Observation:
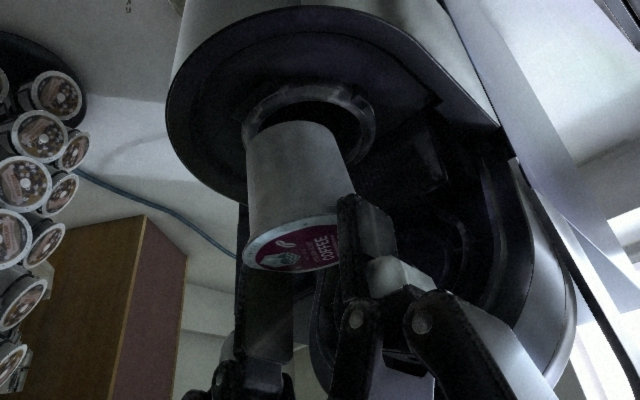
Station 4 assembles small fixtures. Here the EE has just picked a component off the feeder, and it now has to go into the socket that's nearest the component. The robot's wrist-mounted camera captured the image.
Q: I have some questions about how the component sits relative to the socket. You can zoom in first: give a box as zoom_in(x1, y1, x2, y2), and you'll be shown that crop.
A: zoom_in(160, 50, 420, 310)
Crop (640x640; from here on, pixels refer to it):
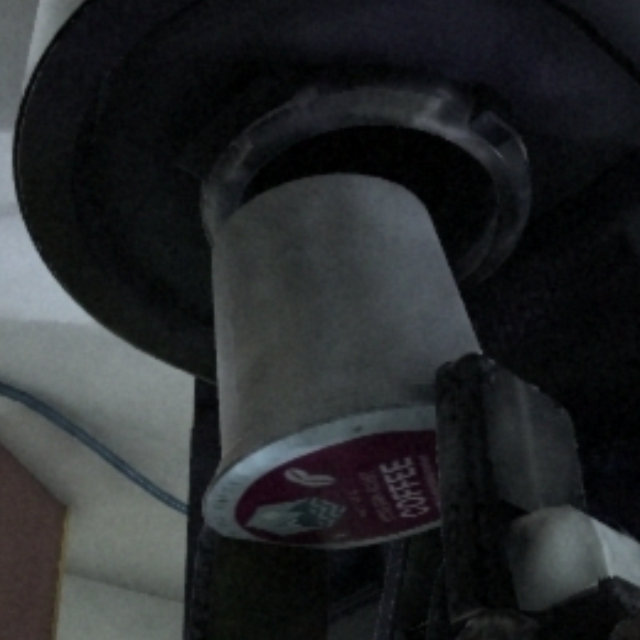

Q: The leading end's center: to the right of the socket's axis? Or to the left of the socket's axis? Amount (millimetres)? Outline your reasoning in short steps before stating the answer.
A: Leading end at (322, 244), socket at (369, 229)
Gap along the axis ≈ 5.3 mm
Pushed straight in, it lands at (321, 221)
Its miss has a component of 47.8 px to the left
Scale that way ≈ 5.81 px/mm
Offset = 47.8 / 5.81 = 8.2 mm
=> 8.2 mm left

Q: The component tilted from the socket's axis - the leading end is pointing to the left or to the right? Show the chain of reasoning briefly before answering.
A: Leading end at (322, 244)
30 mm back along its center line: (355, 400)
If it were straight, that would be at (330, 392)
The difference has a component of 24.1 px to the right
At about 6.56 px/mm, that's 24.1 / 6.56 = 3.7 mm
Its rear end leans asin(3.7 / 30) = 7° that way, so its leading end points to the left
=> left

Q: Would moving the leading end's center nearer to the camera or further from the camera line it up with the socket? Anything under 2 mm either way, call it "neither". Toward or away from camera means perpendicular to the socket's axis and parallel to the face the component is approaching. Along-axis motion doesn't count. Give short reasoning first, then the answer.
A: Leading end at (322, 244), socket at (369, 229)
Gap along the axis ≈ 5.3 mm
Pushed straight in, it lands at (321, 221)
Its miss has a component of 10.6 px nearer to the camera
Scale that way ≈ 4.04 px/mm
Offset = 10.6 / 4.04 = 2.6 mm
=> further

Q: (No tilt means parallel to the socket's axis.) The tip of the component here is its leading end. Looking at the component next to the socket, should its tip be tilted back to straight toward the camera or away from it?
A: Its tip should be tilted back away from the camera.

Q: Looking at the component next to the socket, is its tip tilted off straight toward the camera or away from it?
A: Its tip is tilted off toward the camera.

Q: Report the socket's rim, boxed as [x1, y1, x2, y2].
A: [237, 128, 500, 311]

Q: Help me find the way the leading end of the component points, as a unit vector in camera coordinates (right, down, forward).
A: [-0.20, -0.86, 0.47]

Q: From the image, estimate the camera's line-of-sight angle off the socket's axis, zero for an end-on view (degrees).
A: 47

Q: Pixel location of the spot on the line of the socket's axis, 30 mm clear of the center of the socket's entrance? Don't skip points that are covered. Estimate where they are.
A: (382, 369)

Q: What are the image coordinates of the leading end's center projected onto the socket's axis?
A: (371, 251)

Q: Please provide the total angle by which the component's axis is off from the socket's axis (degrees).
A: 10
